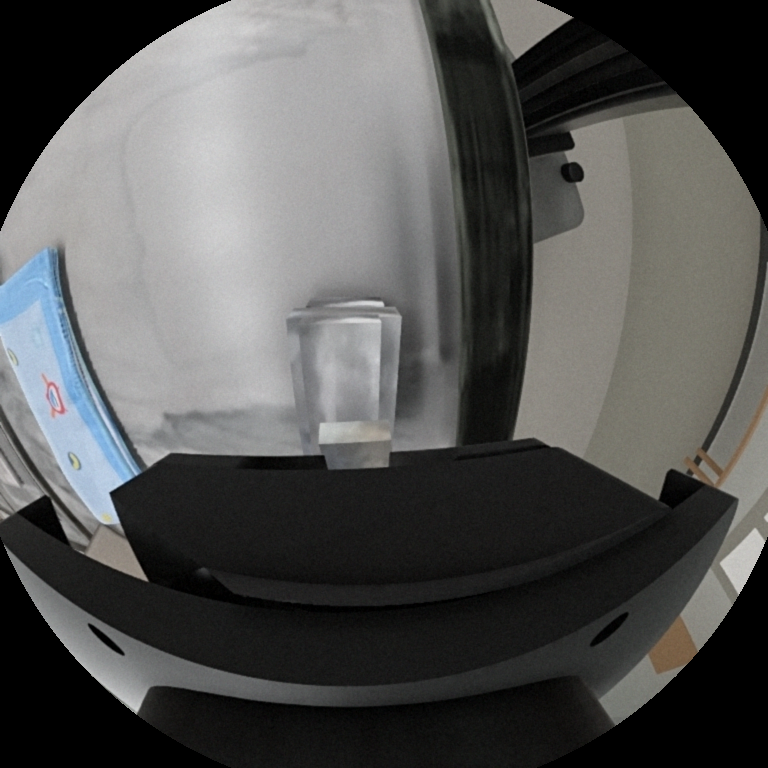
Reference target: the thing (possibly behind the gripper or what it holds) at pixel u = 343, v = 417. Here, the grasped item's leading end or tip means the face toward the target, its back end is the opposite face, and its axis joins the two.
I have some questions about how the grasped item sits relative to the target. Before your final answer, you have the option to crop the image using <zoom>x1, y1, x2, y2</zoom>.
<zoom>210, 210, 510, 510</zoom>
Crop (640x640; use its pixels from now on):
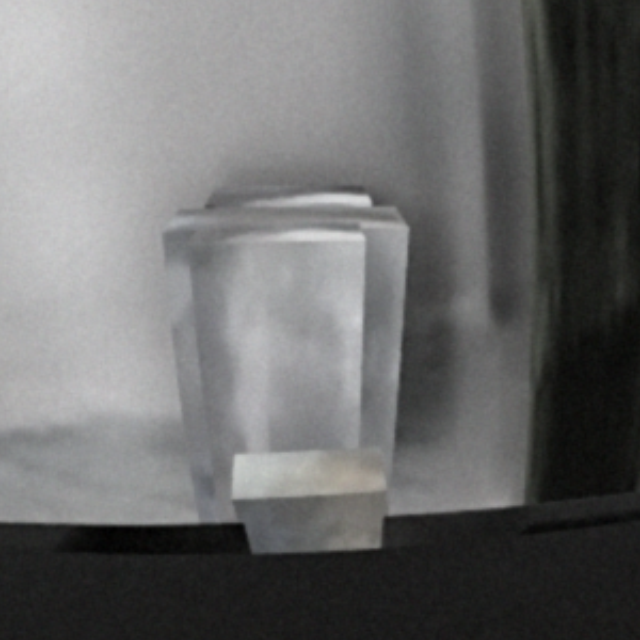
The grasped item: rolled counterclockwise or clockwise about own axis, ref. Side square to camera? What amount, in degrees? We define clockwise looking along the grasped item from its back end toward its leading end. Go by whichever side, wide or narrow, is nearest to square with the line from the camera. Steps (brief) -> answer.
Across its leading end, its midline runs from (252, 522) to (379, 515)
Square to the camera, that would run from (252, 521) to (378, 517)
So it's rolled about 3° counterclockwise
Final answer: 3° counterclockwise
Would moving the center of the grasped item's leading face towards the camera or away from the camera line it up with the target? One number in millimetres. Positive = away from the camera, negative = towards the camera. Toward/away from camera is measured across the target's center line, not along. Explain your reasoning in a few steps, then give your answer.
Leading end at (315, 519), target at (283, 443)
Gap along the axis ≈ 7.1 mm
Pushed straight on, it lands at (314, 496)
Its miss has a component of 52.9 px away from the camera
Scale that way ≈ 3.98 px/mm
Offset = 52.9 / 3.98 = 13.3 mm
Final answer: -13.3
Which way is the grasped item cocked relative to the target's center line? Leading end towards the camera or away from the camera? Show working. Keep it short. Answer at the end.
Leading end at (315, 519)
10 mm back along its center line: (317, 564)
If it were straight, that would be at (317, 556)
The difference has a component of 9.3 px away from the camera
At about 3.69 px/mm, that's 9.3 / 3.69 = 2.5 mm
Its back end leans asin(2.5 / 10) = 14° that way, so its leading end points towards the camera
Final answer: towards
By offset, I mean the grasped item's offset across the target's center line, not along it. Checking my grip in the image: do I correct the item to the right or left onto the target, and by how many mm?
Left, 5.8 mm
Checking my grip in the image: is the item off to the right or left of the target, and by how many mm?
Right, 5.8 mm
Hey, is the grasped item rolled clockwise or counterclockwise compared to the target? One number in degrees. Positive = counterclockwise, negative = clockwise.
3
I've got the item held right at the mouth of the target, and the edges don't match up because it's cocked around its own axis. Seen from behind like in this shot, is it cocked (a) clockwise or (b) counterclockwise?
b
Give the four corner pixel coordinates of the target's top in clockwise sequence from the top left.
(186, 243), (366, 239), (356, 579), (229, 583)
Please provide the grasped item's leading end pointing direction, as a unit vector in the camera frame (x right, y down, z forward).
[-0.09, -0.69, 0.72]
